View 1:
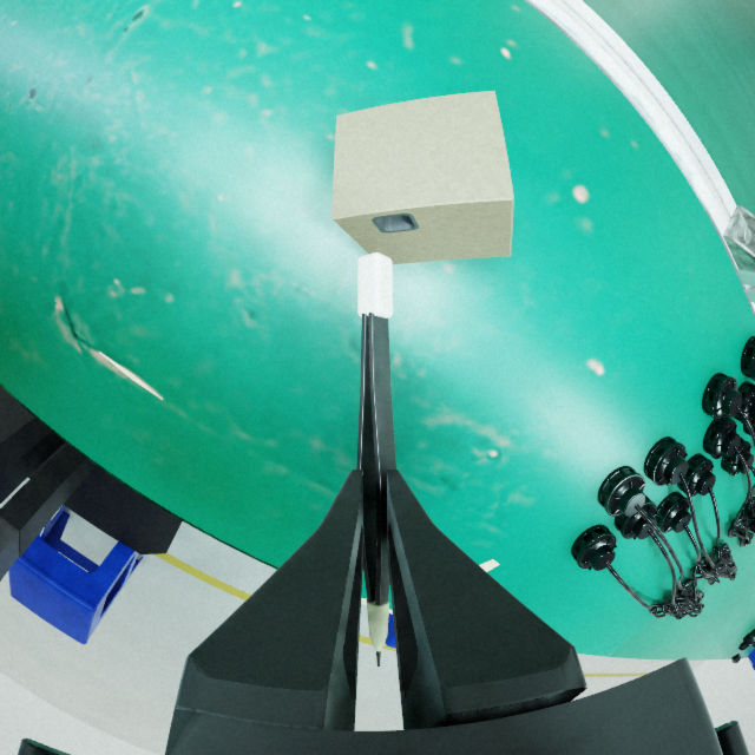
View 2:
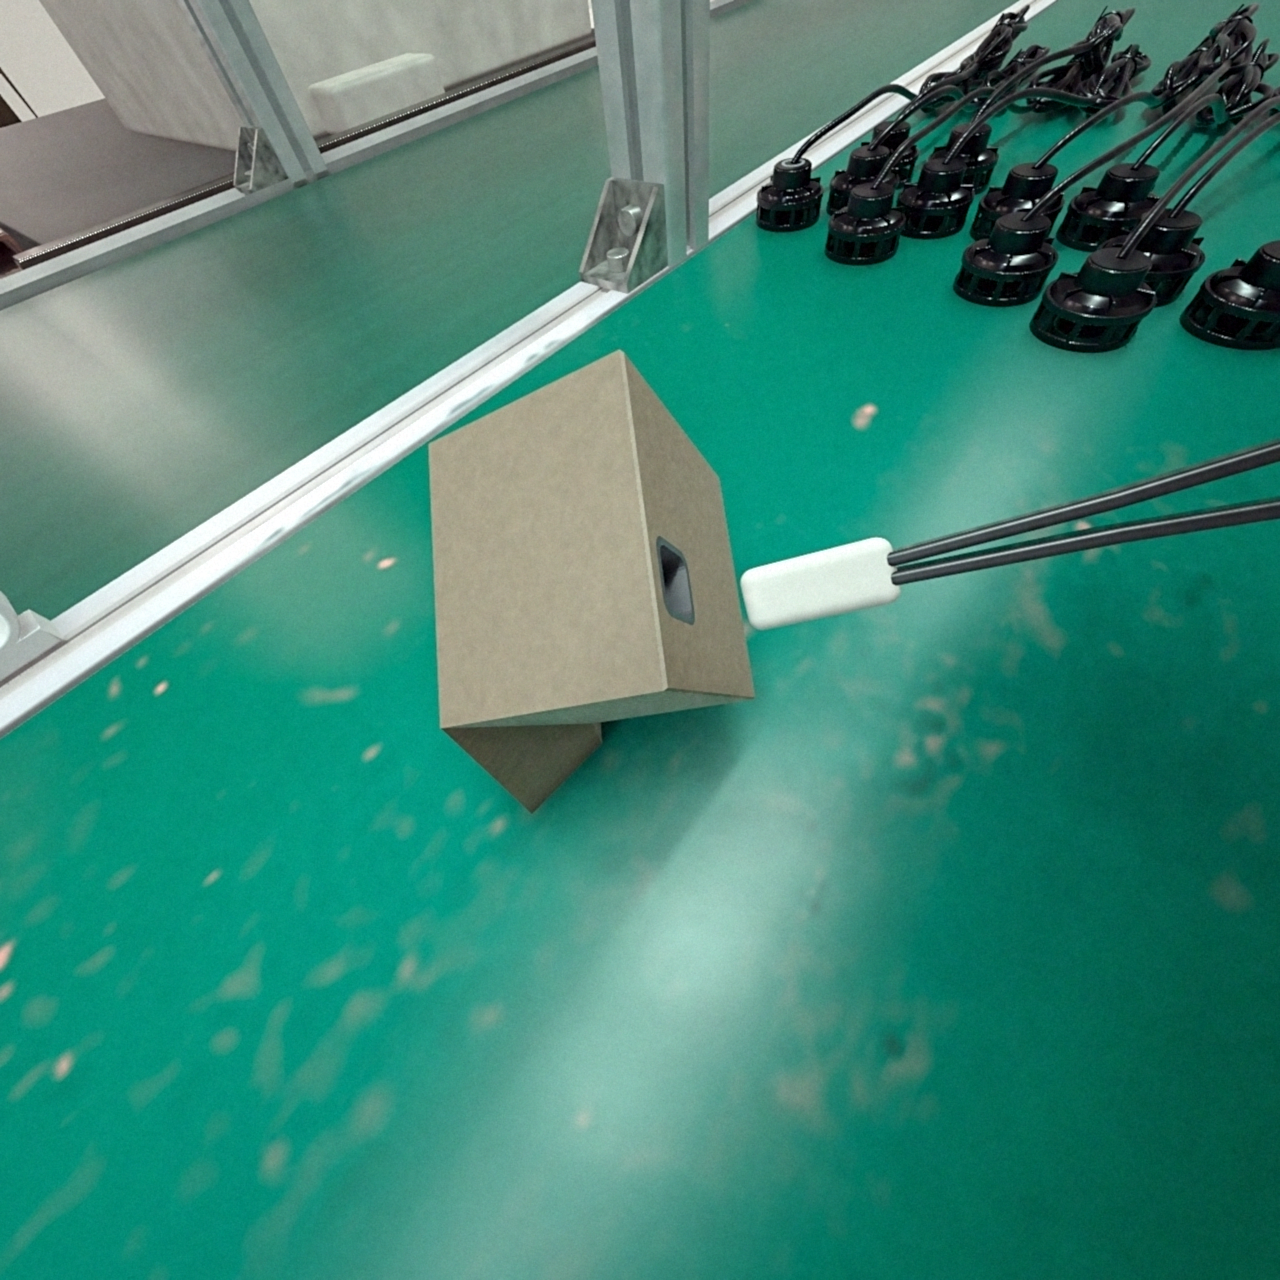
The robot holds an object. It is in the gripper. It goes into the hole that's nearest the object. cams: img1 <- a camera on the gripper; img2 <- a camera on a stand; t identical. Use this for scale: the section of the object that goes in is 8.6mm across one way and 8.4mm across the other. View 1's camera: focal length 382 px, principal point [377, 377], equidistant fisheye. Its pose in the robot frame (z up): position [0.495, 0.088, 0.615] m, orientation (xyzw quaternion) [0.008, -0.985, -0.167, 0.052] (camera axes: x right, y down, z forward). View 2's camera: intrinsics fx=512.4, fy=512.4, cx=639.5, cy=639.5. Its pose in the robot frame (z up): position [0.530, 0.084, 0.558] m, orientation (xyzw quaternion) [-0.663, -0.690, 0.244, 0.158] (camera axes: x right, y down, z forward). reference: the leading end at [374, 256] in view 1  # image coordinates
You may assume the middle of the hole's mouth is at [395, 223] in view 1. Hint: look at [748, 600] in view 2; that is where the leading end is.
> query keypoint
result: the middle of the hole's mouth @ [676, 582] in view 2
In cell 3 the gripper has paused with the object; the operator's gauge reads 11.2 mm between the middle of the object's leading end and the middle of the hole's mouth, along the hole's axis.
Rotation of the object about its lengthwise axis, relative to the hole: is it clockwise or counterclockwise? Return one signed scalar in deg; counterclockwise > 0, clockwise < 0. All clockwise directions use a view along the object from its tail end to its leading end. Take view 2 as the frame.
18
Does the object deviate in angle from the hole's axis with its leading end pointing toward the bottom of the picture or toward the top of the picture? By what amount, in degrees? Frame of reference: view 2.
0 degrees
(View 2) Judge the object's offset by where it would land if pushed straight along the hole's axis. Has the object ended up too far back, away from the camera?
No
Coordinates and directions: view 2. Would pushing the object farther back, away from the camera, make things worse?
No
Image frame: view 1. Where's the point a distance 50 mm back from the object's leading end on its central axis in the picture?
[376, 424]
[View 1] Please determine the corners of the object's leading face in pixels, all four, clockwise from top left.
[355, 255], [377, 249], [394, 257], [372, 262]
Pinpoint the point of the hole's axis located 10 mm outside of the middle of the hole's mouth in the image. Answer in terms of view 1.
[396, 253]
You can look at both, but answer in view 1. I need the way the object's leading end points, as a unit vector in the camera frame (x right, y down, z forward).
[-0.01, -1.00, 0.02]
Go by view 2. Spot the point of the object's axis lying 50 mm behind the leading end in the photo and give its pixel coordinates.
[1225, 491]
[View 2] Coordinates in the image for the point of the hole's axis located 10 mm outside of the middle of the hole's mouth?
[737, 566]
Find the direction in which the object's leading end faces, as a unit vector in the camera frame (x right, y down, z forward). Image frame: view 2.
[-0.89, 0.19, 0.41]
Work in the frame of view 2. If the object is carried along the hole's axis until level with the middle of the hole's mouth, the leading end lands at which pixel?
[676, 617]
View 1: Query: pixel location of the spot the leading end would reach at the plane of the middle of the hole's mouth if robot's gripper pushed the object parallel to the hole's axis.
[374, 223]
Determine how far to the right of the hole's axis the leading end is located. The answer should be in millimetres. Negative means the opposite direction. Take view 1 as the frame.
-6.5
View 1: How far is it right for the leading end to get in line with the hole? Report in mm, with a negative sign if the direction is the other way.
6.5
